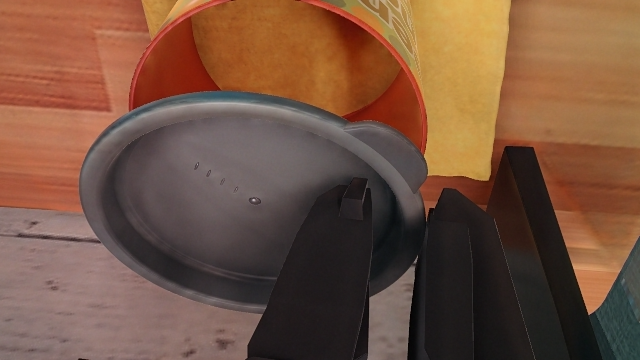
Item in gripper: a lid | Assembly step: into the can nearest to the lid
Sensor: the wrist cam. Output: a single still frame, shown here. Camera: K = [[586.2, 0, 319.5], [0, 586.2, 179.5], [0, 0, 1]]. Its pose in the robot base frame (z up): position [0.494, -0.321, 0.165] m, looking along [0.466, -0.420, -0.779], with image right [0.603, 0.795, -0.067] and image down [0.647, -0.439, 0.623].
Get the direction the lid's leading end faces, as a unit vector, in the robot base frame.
[-0.13, 0.10, -0.99]
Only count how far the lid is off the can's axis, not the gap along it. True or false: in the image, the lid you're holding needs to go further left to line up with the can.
False
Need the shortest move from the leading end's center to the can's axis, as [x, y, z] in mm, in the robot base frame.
[-3.5, 5.6, 0.0]
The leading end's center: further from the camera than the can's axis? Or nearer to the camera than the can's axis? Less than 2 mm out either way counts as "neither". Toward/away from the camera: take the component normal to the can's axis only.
Further
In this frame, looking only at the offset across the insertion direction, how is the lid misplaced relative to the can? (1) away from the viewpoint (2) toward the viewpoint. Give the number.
1
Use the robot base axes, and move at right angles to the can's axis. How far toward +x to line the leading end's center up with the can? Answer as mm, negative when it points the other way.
-3.5
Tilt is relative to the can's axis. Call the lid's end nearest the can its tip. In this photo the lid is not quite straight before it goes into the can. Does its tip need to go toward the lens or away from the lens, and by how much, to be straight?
Away from the lens, 9°
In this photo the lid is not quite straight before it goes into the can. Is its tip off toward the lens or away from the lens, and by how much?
Toward the lens, 9°
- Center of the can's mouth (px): (276, 137)
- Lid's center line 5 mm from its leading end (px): (254, 223)
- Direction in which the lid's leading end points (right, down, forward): [0.07, -0.74, 0.67]
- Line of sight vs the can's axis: 35°
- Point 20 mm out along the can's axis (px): (263, 198)
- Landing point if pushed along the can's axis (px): (267, 160)
